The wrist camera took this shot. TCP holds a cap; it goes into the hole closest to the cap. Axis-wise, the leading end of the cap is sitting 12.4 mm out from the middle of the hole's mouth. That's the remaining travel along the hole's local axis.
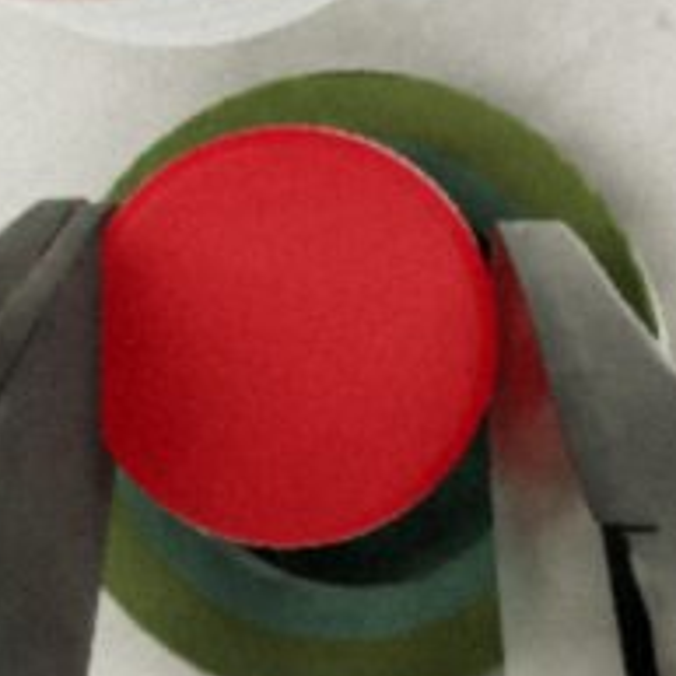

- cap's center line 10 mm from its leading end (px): (287, 337)
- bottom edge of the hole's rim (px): (340, 592)
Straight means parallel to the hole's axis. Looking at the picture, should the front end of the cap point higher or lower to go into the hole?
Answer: lower
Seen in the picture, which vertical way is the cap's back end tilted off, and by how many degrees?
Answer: Down, 8.4°
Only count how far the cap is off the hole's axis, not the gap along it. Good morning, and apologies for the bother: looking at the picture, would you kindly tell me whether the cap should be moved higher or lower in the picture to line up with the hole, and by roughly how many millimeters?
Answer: Lower, by 4.2 mm
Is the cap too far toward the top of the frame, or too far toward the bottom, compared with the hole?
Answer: Too far toward the top
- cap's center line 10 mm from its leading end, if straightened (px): (262, 318)
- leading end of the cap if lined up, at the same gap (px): (309, 379)
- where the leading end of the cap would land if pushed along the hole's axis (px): (327, 335)
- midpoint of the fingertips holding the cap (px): (285, 197)
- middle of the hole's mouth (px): (341, 384)
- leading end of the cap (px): (293, 326)
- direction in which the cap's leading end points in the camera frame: [-0.03, -0.04, 1.00]
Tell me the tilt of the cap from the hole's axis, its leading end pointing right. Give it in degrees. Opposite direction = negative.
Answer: -10.3
